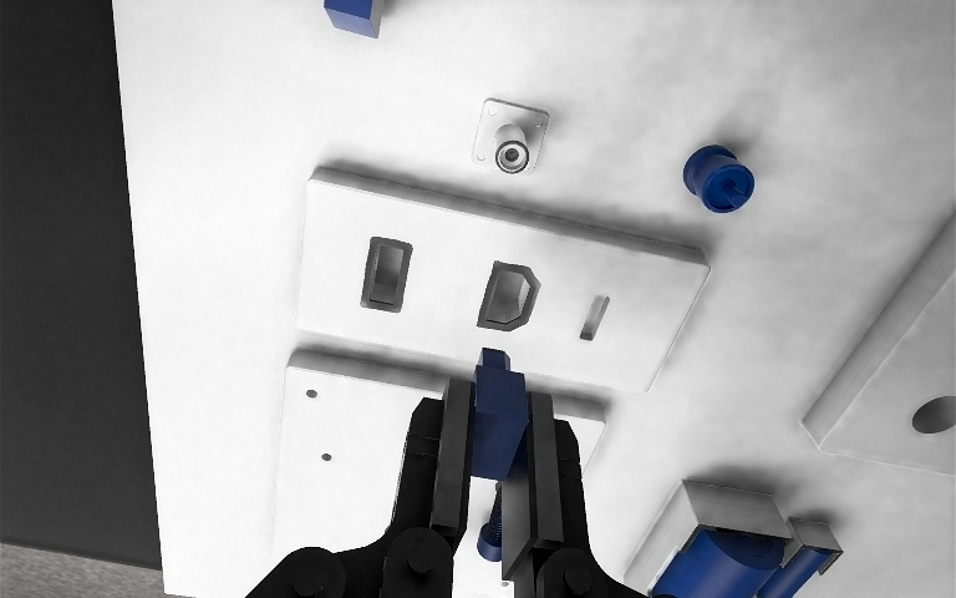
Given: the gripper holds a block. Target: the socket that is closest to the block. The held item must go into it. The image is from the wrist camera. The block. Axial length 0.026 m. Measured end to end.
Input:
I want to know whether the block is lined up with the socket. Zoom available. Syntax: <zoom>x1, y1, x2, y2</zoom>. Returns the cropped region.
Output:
<zoom>340, 220, 610, 490</zoom>
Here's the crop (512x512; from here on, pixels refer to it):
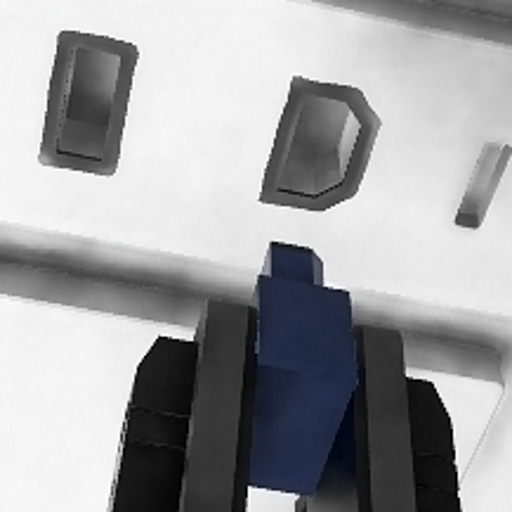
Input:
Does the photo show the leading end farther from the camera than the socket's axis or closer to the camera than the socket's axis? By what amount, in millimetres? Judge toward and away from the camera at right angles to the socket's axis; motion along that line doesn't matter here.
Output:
Farther, 6 mm
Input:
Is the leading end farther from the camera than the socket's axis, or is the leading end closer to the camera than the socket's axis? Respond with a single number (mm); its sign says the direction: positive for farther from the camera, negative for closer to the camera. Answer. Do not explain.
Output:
6
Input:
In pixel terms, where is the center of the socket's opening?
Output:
(320, 150)
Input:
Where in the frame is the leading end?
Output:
(284, 290)
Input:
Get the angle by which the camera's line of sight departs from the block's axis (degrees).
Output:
41 degrees
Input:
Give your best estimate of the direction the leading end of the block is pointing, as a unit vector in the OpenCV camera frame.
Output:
[0.01, -0.55, 0.84]
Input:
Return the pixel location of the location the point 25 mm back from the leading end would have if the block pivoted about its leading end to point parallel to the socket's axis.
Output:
(288, 423)
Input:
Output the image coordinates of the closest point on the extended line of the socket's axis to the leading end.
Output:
(329, 253)
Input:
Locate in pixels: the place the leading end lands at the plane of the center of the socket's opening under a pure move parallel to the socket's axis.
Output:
(281, 184)
